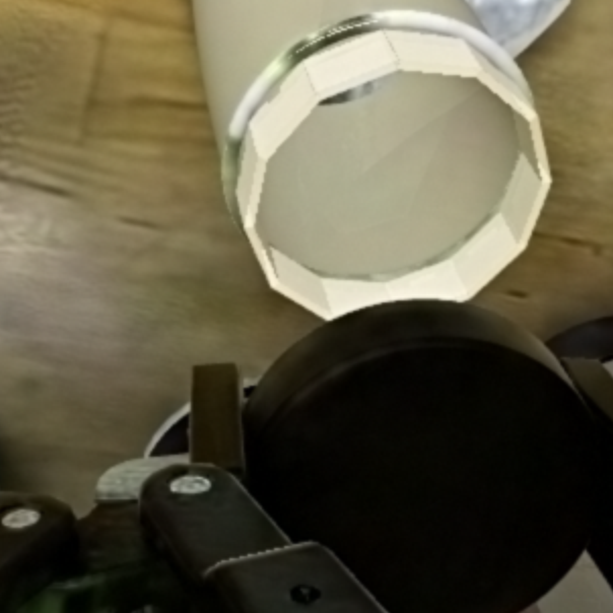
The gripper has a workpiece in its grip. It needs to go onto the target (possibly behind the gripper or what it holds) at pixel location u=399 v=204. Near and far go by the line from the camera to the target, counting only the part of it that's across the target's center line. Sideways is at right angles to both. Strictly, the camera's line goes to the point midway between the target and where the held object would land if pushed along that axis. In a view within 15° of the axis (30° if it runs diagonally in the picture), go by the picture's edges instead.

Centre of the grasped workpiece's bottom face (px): (407, 453)
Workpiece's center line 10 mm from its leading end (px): (420, 492)
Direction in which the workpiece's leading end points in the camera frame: [-0.07, -0.44, 0.90]
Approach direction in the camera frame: [-0.14, -0.63, 0.76]
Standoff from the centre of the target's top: 20.6 mm
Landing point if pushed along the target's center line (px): (376, 361)
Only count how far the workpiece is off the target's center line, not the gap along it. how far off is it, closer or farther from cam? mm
farther, 27.4 mm
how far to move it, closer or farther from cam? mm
closer, 27.4 mm
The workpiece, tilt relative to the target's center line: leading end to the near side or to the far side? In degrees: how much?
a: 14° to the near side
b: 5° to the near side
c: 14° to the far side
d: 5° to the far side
c
